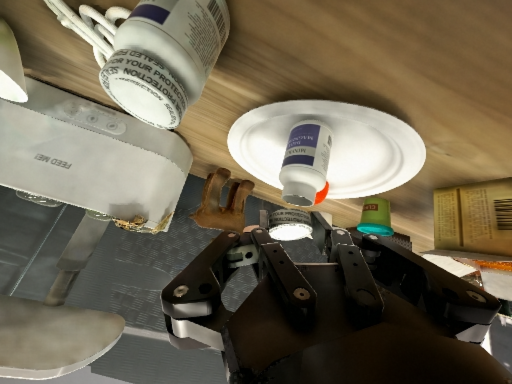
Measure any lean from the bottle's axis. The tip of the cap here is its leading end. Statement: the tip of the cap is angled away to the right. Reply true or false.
false

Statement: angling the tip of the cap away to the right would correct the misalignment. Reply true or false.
true

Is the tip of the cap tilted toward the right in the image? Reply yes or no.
no

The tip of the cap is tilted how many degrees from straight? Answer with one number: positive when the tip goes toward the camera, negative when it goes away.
-15°

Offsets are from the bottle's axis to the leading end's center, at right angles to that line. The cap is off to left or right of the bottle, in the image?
Left

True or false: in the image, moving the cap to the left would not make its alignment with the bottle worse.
False
